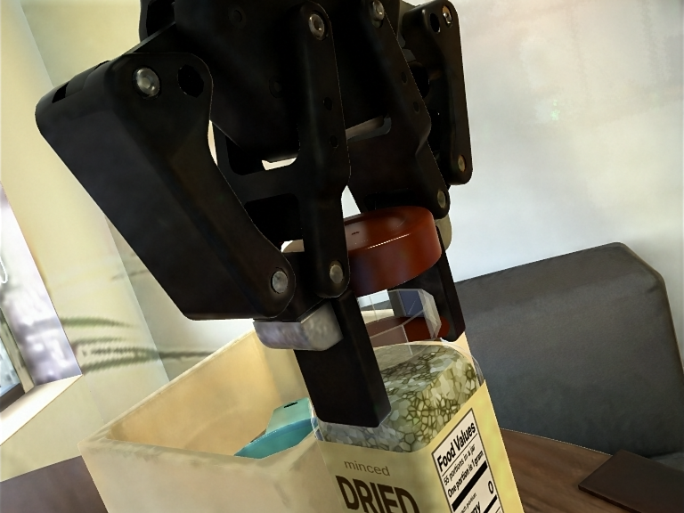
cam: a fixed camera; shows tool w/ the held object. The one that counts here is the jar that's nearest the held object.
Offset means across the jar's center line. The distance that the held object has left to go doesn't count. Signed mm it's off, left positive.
-3 mm
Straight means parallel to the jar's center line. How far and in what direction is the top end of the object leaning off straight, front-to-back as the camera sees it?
3° toward the camera
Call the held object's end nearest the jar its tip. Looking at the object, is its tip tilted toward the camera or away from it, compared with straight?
away
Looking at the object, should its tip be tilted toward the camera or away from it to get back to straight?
toward
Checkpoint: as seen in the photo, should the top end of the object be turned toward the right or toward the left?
left
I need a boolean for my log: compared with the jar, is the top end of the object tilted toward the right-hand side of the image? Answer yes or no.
yes
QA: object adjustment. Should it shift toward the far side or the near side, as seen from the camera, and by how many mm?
Far side, 3 mm
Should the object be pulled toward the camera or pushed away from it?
pushed
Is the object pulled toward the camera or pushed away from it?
pulled
